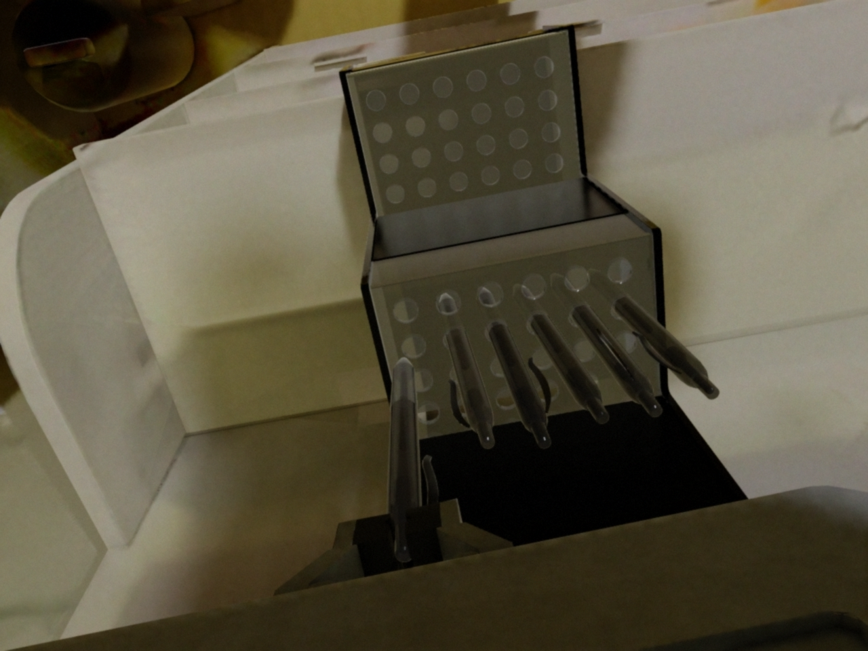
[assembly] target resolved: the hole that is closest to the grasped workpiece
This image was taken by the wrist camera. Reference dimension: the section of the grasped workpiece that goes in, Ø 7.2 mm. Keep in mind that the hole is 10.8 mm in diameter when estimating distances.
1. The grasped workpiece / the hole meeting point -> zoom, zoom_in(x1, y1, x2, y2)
zoom_in(350, 300, 450, 400)
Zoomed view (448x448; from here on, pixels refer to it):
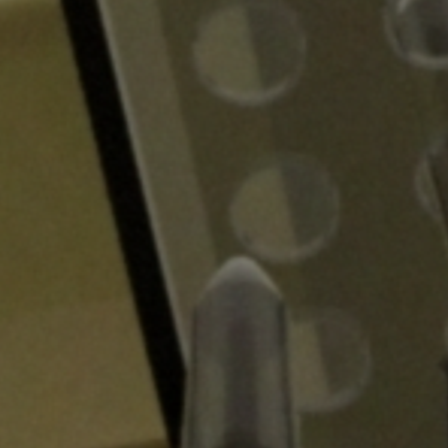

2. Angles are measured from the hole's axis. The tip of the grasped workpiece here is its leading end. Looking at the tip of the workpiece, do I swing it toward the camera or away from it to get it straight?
Toward

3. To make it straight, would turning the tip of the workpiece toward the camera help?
Yes

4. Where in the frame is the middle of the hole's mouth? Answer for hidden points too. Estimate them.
[284, 213]

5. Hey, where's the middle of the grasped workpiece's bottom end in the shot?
[240, 270]

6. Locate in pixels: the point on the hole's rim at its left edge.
[234, 215]

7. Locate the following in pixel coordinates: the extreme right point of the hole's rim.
[335, 212]

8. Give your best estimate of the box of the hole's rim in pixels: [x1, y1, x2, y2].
[234, 168, 335, 258]

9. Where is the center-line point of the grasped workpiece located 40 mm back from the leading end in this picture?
[240, 427]

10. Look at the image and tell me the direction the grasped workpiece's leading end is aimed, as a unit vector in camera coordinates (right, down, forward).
[-0.04, -0.31, 0.95]

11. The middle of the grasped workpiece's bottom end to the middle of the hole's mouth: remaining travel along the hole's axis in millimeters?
13.5 mm

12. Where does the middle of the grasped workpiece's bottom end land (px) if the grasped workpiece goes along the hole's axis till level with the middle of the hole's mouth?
[239, 212]
